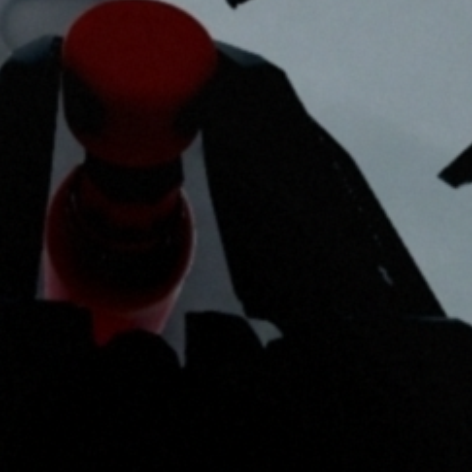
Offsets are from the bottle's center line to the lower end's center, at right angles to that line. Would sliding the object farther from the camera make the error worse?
Yes
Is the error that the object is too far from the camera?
Yes
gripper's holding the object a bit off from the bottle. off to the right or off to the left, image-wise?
to the left
